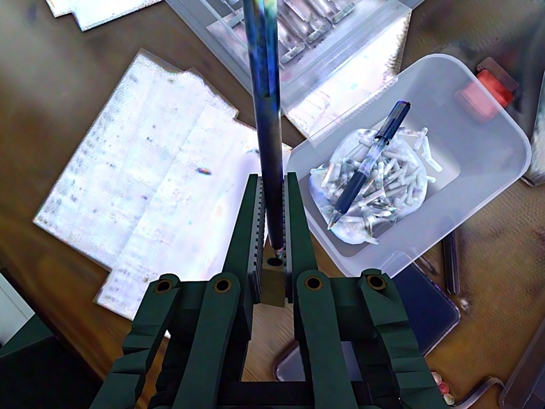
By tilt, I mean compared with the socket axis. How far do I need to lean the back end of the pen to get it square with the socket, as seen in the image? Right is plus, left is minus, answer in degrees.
5°

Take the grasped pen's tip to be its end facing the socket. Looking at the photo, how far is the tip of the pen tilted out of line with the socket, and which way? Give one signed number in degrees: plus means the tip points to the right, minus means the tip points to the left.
5°

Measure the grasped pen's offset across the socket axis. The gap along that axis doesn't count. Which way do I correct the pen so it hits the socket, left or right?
left

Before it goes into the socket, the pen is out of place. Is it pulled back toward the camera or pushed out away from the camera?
Pushed out

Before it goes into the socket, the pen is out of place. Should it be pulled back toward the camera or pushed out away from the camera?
Pulled back

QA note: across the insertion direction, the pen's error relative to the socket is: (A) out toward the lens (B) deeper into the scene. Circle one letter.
B

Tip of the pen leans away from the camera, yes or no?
Yes

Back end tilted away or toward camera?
toward

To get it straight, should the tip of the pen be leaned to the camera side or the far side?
Lean it 26° to the camera side.
